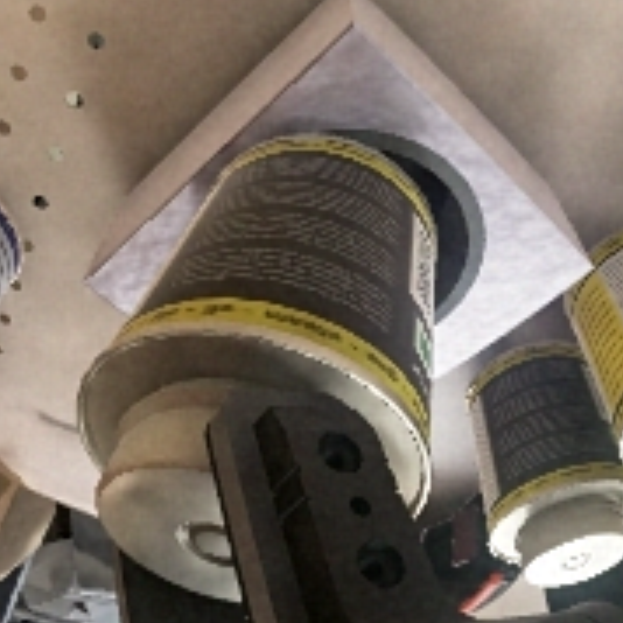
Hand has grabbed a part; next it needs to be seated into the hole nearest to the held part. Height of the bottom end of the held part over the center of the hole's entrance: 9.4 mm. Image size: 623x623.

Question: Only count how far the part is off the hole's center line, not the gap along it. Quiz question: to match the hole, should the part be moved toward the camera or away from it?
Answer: Away from it
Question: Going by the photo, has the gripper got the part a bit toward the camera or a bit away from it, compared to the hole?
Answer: A bit toward the camera, 11 mm.
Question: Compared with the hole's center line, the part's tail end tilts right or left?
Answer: left
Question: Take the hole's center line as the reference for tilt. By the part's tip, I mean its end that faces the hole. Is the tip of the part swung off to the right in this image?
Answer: Yes.
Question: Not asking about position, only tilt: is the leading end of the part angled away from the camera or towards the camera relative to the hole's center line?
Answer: away
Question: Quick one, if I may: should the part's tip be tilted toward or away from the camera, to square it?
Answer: Toward
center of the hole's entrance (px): (348, 254)
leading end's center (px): (317, 243)
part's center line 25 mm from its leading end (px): (300, 296)
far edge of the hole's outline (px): (346, 342)
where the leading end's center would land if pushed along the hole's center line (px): (317, 224)
